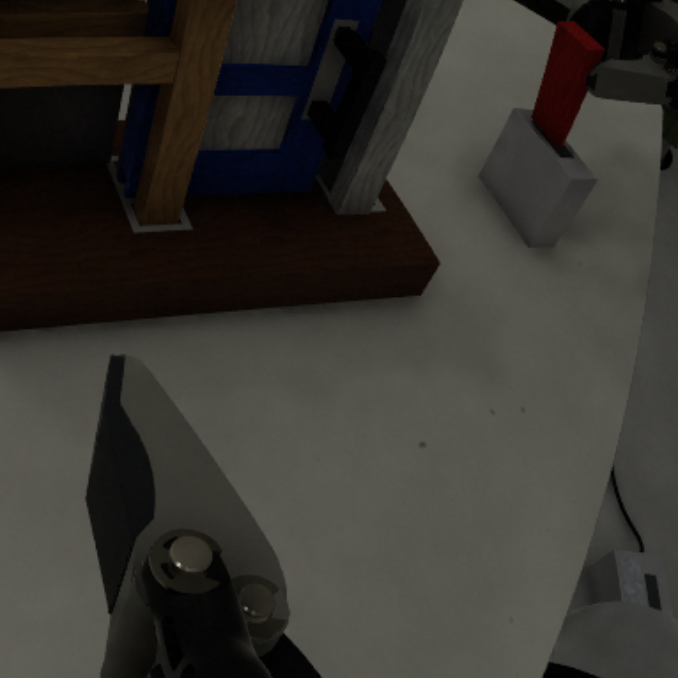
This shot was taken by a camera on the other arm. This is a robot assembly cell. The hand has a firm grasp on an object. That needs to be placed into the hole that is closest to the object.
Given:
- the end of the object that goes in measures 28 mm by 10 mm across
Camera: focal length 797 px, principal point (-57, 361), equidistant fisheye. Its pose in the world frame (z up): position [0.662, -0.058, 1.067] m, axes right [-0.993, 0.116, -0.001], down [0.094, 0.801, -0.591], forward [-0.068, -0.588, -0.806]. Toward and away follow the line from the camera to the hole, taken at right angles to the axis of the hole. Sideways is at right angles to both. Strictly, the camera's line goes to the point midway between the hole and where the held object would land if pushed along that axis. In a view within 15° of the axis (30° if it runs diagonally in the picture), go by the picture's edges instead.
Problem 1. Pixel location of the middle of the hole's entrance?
(552, 139)
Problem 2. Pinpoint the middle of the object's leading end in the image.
(546, 132)
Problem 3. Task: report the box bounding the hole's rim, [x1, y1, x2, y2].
[529, 120, 575, 158]
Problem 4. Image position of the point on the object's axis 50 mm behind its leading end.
(572, 62)
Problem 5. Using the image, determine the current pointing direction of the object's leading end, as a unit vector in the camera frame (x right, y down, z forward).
[0.17, 0.58, 0.79]
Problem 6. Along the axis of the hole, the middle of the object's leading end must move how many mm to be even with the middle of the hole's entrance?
0.9 mm
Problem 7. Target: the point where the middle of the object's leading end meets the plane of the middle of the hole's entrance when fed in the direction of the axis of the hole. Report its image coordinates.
(545, 133)
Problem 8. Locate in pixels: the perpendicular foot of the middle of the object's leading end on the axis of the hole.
(553, 138)
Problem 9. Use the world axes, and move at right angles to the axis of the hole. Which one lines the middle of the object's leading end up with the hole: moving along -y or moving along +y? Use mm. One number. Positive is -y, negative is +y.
-5.0
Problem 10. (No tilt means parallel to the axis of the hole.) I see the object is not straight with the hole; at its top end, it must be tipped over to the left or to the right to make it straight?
It must be tipped to the right.
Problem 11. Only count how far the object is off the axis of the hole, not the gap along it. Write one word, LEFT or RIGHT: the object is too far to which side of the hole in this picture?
LEFT
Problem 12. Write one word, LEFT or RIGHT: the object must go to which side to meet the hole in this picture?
RIGHT
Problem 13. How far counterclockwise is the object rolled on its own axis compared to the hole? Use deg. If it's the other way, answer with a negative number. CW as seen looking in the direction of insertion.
1
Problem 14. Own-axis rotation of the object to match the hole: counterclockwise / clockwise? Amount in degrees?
Clockwise, 1 degree
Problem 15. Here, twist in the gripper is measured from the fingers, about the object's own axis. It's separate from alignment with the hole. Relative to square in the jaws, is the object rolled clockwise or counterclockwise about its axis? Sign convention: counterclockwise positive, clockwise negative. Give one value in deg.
6
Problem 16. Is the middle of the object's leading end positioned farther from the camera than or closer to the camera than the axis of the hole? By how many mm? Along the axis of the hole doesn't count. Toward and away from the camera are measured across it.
Can't tell exactly from this view: probably between 2.0 mm closer and 10.0 mm farther. A closer look or another angle would help.
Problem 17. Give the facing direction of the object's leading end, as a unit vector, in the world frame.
[-0.17, 0.02, -0.99]
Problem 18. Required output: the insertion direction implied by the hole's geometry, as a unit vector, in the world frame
[0.00, 0.00, -1.00]
